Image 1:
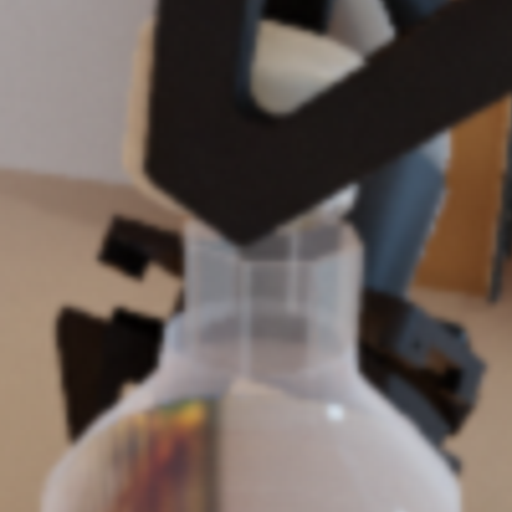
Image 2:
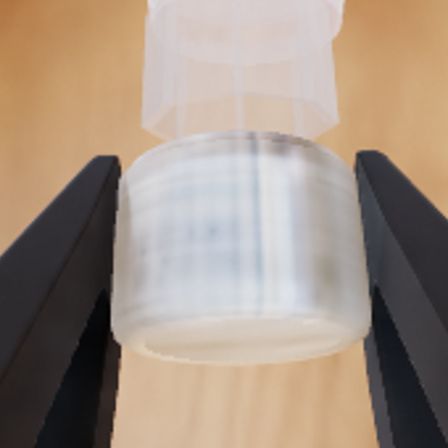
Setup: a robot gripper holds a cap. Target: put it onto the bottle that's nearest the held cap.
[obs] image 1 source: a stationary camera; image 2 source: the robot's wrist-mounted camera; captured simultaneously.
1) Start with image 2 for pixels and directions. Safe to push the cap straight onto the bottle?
Not yet. Tilt the cap's back end 8° farther from the camera, pivoting on its leading end. Shift the cap 4.8 mm closer to the camera. Then slide it straight on.
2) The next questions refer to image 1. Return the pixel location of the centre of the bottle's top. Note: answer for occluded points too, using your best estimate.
[272, 234]
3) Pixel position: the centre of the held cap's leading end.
[238, 193]
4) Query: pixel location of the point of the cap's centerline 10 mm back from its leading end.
[249, 117]
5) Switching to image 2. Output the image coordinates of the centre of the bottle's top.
[239, 125]
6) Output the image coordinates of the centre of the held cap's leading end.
[236, 174]
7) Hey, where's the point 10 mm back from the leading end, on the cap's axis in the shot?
[239, 256]
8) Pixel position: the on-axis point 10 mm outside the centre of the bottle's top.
[241, 209]
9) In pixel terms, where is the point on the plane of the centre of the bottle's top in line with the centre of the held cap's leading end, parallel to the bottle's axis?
[236, 137]
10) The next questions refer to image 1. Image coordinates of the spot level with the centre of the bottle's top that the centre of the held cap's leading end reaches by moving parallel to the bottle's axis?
[238, 228]
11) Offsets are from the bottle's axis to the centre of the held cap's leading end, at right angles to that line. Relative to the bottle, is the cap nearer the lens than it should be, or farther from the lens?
Farther
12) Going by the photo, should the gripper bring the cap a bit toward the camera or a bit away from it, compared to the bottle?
A bit toward the camera, 1.8 mm.
